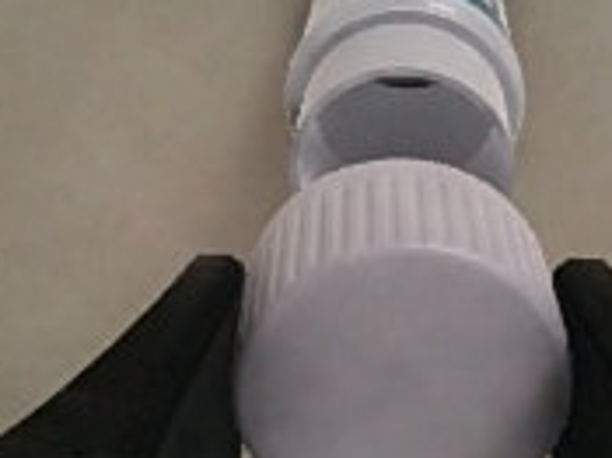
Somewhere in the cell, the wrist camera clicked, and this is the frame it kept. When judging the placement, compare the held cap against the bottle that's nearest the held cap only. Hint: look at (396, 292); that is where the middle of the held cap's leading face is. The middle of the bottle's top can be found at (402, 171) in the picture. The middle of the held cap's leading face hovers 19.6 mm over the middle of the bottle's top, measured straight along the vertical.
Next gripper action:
Swing the held cap's tail end 4° left, pivoting on its leading end. Move the held cap 5 mm closer to the camera. Then slide it straight on.
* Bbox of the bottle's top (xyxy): [289, 67, 514, 268]
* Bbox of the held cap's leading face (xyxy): [246, 156, 545, 416]
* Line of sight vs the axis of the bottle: 29°
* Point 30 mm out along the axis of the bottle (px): (396, 309)
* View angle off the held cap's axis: 34°
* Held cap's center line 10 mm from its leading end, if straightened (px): (394, 348)
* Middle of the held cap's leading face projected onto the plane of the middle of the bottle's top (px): (399, 205)
